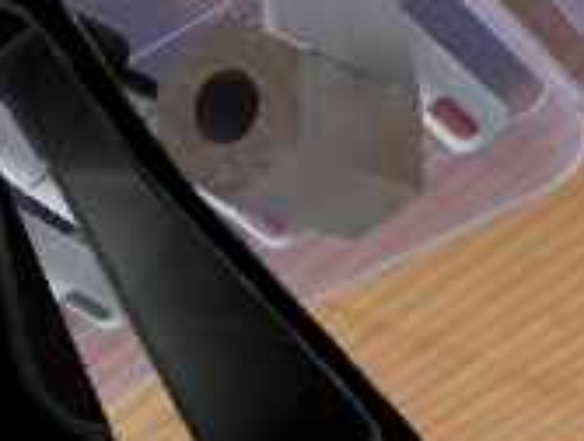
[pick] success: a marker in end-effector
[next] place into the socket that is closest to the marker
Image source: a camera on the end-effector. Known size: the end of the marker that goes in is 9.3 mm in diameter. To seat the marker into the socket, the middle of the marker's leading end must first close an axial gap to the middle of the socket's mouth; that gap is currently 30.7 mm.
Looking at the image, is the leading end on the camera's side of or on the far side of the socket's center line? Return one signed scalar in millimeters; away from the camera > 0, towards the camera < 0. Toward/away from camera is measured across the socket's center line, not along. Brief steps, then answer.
Leading end at (155, 92), socket at (226, 106)
Gap along the axis ≈ 30.7 mm
Pushed straight in, it lands at (293, 142)
Its miss has a component of 75.6 px towards the camera
Scale that way ≈ 6.25 px/mm
Offset = 75.6 / 6.25 = 12.1 mm
Final answer: -12.1
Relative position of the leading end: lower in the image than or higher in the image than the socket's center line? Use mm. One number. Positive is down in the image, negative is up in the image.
1.4
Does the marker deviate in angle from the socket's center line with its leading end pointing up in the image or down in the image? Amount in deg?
Down, 4°
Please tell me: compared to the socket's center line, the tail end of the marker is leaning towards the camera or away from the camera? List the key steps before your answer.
If it were straight, the marker would be seen about 38° from end-on
It's seen about 48° from end-on
Its tail end leans 48 - 38 = 10° away from the camera, so its leading end points towards the camera
Final answer: Away
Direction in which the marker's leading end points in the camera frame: [0.67, 0.34, 0.66]
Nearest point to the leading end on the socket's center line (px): (85, 54)
